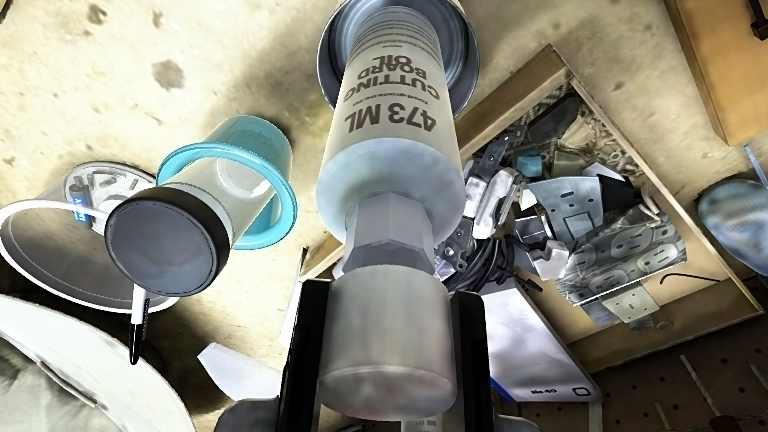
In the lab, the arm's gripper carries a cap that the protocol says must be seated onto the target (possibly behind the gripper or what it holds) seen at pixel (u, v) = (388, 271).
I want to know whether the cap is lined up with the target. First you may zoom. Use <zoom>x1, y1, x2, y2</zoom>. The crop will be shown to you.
<zoom>310, 150, 590, 430</zoom>
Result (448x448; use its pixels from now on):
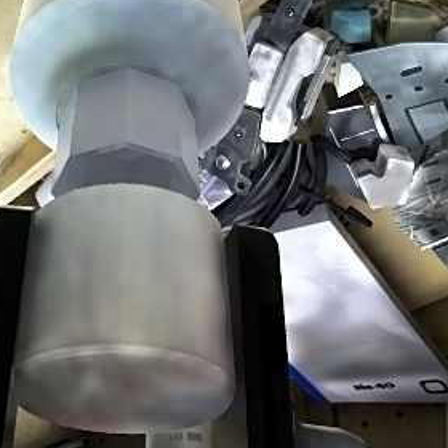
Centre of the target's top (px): [125, 194]
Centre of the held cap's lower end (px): [125, 240]
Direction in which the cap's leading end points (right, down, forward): [0.04, -0.73, 0.68]
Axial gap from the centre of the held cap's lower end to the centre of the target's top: 0.0112 m
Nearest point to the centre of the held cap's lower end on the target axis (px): [123, 245]
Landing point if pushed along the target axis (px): [127, 188]
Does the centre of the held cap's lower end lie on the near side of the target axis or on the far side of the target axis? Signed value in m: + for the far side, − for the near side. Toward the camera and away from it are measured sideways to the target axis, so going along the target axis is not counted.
-0.0016
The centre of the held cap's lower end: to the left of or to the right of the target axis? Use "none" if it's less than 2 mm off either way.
none
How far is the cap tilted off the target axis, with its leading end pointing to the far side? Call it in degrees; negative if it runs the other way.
-5
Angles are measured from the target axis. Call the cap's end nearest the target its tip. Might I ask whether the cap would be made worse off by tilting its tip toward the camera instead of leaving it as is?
Yes
